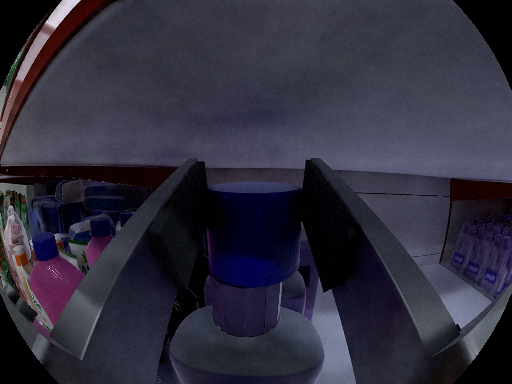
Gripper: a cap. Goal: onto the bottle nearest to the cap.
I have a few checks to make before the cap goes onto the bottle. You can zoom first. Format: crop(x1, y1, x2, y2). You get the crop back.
crop(180, 130, 360, 310)
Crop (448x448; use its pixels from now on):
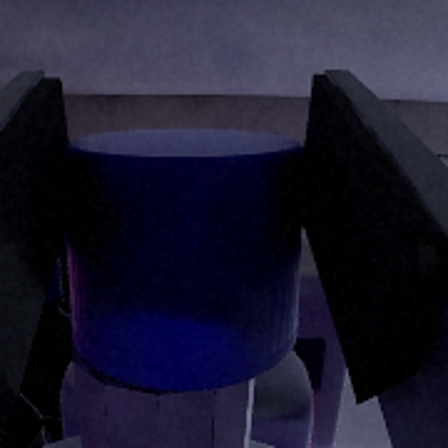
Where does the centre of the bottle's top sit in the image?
x=162, y=343
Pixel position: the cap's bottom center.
x=184, y=326
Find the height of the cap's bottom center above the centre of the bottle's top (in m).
0.0032
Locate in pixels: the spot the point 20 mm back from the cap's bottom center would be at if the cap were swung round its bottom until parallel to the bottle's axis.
x=185, y=216
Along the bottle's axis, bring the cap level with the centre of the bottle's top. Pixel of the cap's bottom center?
x=184, y=342
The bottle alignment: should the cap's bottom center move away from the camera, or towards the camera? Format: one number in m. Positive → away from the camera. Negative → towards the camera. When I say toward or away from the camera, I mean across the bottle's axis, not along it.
-0.0007
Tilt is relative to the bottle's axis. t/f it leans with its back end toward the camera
true
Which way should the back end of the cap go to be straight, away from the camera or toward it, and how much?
Away from the camera, 4 degrees.
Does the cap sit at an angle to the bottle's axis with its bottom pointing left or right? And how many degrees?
1 degree right
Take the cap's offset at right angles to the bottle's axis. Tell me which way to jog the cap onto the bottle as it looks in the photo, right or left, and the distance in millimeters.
Left, 3.9 millimeters
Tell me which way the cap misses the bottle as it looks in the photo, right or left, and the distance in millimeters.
Right, 3.9 millimeters
